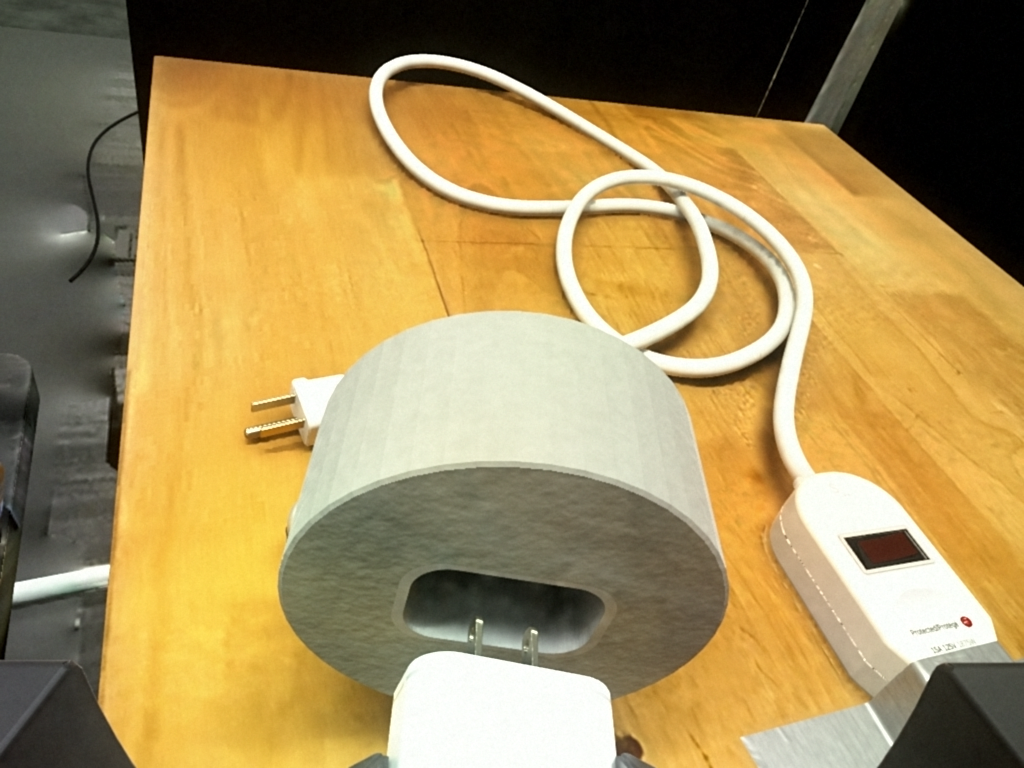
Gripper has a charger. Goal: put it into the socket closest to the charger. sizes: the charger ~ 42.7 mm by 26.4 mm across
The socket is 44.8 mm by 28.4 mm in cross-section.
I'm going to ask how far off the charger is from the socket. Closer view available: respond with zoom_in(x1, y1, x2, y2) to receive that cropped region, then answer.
zoom_in(280, 388, 660, 768)
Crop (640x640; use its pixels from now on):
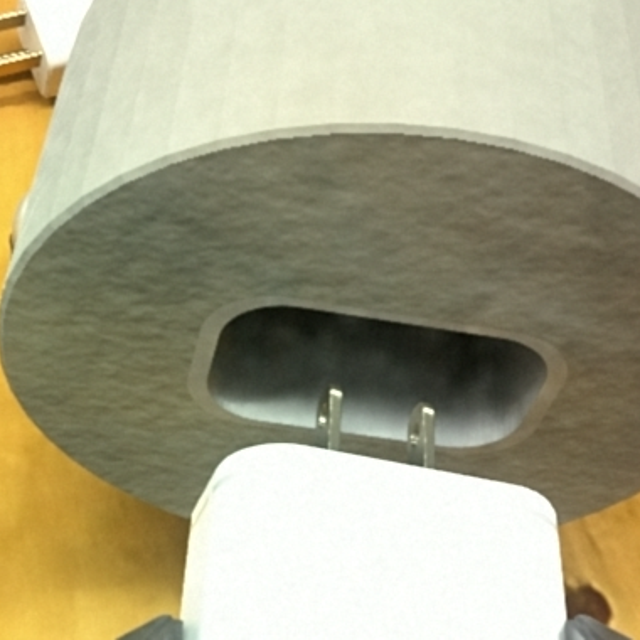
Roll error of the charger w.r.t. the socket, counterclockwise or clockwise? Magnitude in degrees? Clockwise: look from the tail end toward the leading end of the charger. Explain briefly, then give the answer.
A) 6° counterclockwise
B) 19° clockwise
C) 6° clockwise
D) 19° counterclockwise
Across its leading end, its midline runs from (324, 389) to (425, 409)
Matched to the socket, that would run from (322, 392) to (427, 406)
So it's rolled about 6° clockwise
Answer: C
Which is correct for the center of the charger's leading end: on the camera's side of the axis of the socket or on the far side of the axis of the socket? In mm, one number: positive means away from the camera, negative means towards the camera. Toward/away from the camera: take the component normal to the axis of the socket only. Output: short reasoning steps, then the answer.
Leading end at (375, 399), socket at (375, 380)
Gap along the axis ≈ 4.5 mm
Pushed straight in, it lands at (375, 369)
Its miss has a component of 11.8 px towards the camera
Scale that way ≈ 4.07 px/mm
Offset = 11.8 / 4.07 = 2.9 mm
Answer: -2.9
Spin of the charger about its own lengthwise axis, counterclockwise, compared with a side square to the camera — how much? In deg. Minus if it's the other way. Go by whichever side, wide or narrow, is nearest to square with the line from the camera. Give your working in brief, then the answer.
Across its leading end, its midline runs from (324, 389) to (425, 409)
Square to the camera, that would run from (321, 398) to (428, 399)
So it's rolled about 19° clockwise
Answer: -19
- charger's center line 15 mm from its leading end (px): (374, 508)
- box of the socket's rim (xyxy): [208, 306, 547, 446]
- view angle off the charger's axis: 59°
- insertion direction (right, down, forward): [0.01, -0.66, 0.75]
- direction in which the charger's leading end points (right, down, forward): [0.00, -0.66, 0.75]
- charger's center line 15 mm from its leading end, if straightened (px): (372, 508)
